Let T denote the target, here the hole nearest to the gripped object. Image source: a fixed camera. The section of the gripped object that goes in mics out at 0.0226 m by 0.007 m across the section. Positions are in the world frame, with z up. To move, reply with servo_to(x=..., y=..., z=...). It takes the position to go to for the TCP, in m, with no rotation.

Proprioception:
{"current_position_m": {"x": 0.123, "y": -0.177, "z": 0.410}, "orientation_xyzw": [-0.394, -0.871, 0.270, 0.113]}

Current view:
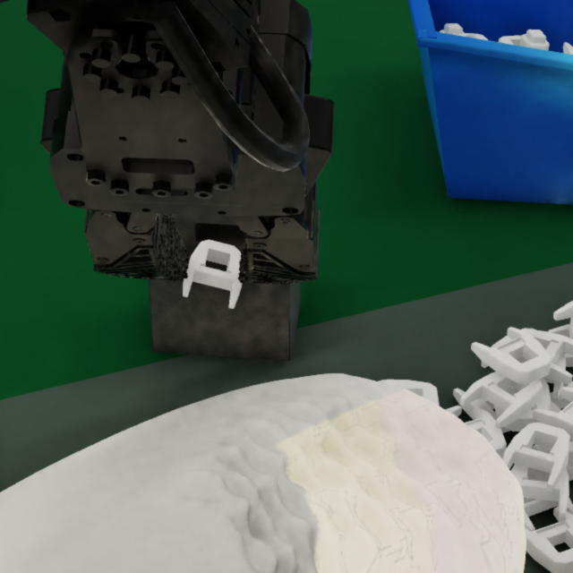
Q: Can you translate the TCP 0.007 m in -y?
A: servo_to(x=0.123, y=-0.184, z=0.410)
